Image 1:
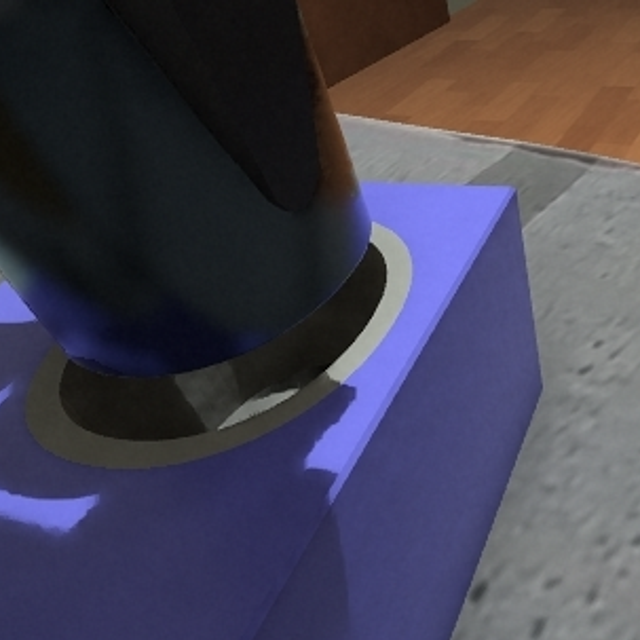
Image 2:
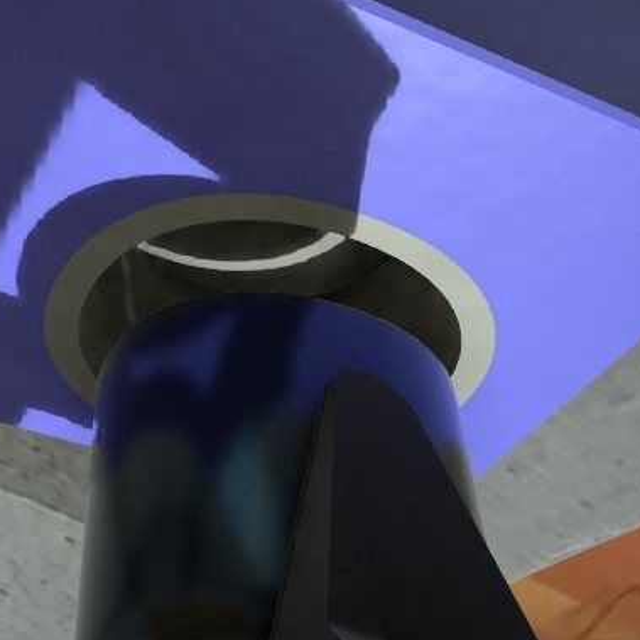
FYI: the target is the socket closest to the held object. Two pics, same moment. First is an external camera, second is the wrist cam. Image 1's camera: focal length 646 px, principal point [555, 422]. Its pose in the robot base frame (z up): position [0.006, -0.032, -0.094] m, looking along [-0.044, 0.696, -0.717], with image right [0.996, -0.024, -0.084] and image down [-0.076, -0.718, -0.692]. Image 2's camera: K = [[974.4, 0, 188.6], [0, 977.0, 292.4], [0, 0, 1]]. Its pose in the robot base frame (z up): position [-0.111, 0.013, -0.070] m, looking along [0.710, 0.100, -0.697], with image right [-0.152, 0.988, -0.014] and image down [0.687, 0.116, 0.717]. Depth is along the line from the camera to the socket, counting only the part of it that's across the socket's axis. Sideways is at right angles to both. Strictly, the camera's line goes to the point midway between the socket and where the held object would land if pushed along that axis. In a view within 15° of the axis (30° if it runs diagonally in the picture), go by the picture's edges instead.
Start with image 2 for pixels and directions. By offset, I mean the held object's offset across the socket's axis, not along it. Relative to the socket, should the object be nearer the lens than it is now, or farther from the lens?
Nearer
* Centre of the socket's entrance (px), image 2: [270, 349]
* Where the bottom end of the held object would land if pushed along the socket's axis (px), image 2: [273, 360]
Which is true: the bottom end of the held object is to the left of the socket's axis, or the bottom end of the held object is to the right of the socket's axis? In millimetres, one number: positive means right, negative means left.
0.3
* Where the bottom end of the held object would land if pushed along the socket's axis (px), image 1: [250, 309]
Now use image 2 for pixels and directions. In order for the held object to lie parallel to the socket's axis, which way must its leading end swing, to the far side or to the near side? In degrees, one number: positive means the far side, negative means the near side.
-0.7
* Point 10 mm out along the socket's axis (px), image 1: [194, 239]
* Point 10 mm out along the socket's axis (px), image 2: [274, 426]
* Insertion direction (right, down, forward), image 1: [0.08, 0.69, 0.72]
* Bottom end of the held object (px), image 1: [228, 268]
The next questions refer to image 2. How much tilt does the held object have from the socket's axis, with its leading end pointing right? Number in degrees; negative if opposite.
0.0
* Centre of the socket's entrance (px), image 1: [235, 314]
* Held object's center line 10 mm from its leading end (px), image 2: [281, 486]
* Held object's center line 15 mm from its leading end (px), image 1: [157, 135]
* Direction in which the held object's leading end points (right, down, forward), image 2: [0.01, -0.71, 0.71]
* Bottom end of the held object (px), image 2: [276, 403]
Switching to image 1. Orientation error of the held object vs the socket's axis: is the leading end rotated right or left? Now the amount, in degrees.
0.7° right
